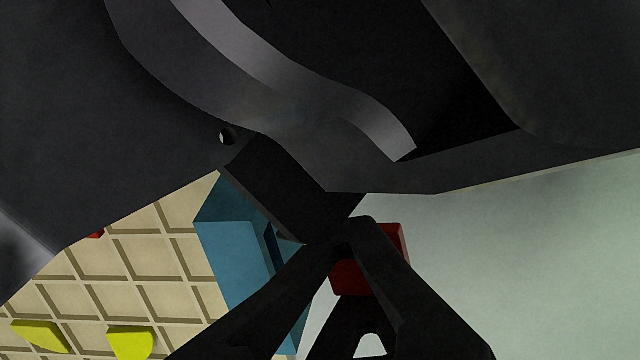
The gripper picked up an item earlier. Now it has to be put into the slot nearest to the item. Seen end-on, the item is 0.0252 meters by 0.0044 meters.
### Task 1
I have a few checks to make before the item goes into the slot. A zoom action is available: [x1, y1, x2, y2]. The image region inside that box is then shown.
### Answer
[180, 120, 420, 360]
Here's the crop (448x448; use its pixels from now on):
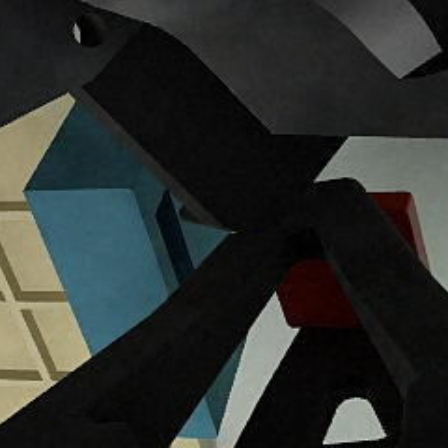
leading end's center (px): (272, 263)
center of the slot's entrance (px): (182, 263)
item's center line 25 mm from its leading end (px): (423, 263)
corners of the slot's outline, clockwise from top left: (167, 185), (206, 306), (196, 336), (154, 214)
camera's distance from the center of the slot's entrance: 19.3 cm
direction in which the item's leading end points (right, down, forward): [-0.93, 0.05, 0.37]
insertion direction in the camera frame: [-0.96, 0.04, 0.29]
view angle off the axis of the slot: 69°
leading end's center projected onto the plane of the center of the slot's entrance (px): (173, 264)
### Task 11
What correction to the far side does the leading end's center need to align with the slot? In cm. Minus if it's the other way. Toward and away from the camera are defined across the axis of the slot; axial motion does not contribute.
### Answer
0.41
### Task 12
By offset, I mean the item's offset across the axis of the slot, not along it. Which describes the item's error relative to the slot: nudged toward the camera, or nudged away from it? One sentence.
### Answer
It's nudged toward the camera.
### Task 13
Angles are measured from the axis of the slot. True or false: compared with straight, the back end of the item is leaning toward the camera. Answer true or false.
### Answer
true
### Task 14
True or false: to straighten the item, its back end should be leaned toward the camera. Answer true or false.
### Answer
false
